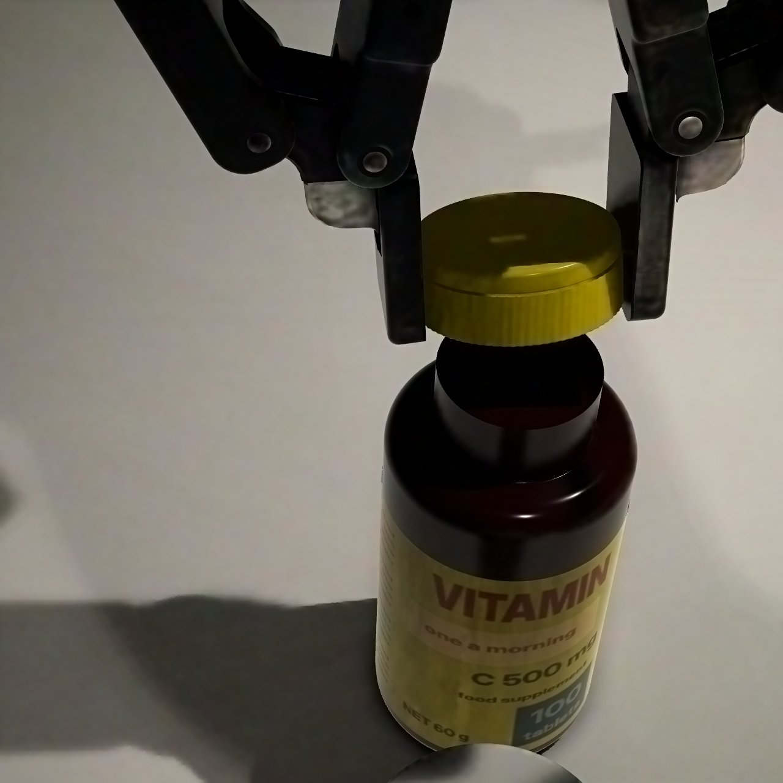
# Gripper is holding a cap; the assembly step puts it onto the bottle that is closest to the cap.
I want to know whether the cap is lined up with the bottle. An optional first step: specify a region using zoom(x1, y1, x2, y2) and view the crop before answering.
zoom(360, 170, 680, 490)
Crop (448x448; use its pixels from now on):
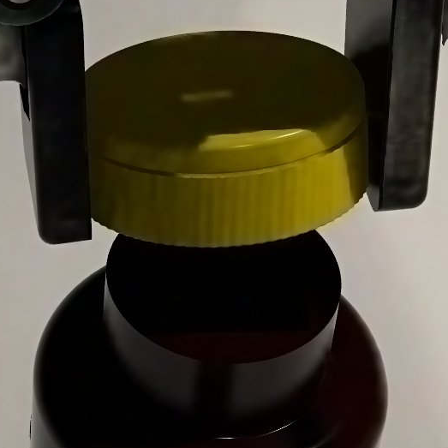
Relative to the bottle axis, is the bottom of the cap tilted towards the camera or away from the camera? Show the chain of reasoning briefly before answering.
If it were straight, the cap would be seen about 46° from end-on
It's seen about 65° from end-on
Its top leans 65 - 46 = 19° away from the camera, so its bottom points towards the camera
Final answer: towards
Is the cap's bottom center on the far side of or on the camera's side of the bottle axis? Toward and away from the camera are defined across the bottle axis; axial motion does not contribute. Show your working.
Bottom at [220, 181], bottle at [223, 275]
Gap along the axis ≈ 8.9 mm
Pushed straight on, it lands at [215, 227]
Its miss has a component of 46.2 px away from the camera
Scale that way ≈ 5.21 px/mm
Offset = 46.2 / 5.21 = 8.9 mm
Final answer: far side
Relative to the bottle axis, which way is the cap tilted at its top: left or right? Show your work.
Bottom at [220, 181]
10 mm back along its center line: [217, 113]
If it were straight, that would be at [227, 127]
The difference has a component of 10.9 px left
At about 7.54 px/mm, that's 10.9 / 7.54 = 1.4 mm
Its top leans asin(1.4 / 10) = 8° that way, so its bottom points right
Final answer: left
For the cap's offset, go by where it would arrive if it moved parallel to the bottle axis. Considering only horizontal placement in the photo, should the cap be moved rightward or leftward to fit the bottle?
It should be moved rightward.
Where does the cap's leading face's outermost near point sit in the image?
[204, 248]
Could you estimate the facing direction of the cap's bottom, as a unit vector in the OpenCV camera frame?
[0.08, 0.88, 0.48]
